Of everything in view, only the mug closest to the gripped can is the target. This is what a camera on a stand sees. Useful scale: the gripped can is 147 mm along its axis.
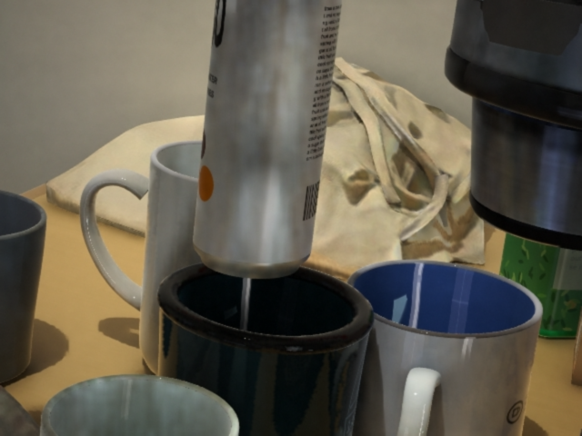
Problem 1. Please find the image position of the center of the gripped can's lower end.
[250, 262]

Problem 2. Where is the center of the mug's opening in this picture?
[265, 298]

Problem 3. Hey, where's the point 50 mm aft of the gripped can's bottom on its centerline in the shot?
[259, 157]

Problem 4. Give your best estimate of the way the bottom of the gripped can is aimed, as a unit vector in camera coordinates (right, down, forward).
[-0.09, 0.95, 0.29]

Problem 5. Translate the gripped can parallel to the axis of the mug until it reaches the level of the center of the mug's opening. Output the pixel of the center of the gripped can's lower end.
[245, 305]

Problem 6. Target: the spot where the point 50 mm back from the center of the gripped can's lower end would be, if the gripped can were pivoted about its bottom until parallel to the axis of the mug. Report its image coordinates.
[262, 158]

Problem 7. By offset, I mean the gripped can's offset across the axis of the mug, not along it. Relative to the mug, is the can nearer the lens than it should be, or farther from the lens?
Nearer

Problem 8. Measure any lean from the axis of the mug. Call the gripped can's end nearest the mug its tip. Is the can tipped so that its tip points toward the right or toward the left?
Its tip points toward the right.
